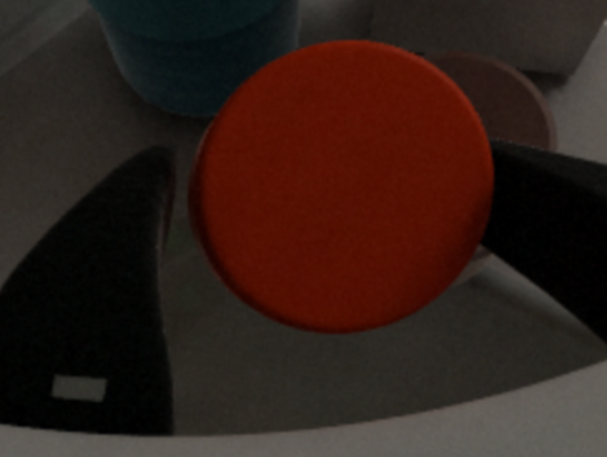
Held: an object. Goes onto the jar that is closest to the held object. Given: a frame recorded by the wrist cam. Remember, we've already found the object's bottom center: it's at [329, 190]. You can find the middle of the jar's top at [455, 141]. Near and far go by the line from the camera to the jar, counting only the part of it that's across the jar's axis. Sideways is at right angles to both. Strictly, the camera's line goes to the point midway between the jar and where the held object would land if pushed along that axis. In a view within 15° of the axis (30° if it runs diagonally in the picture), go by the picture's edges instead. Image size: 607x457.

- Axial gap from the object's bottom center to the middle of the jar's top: 19 mm
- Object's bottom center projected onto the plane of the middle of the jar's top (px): [323, 217]

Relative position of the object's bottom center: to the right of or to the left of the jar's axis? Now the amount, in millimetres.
Left, 22 mm

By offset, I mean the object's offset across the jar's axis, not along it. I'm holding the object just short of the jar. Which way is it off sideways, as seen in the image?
Left.

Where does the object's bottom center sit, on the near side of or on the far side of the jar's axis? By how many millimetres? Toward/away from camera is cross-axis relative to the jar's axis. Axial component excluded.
Near side, 27 mm

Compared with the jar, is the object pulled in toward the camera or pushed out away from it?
Pulled in

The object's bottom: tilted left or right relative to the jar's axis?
Left

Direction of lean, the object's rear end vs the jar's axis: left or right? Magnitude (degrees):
Right, 17°

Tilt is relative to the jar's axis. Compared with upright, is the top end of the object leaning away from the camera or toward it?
toward

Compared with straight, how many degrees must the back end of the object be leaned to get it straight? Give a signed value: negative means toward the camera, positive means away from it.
+11°
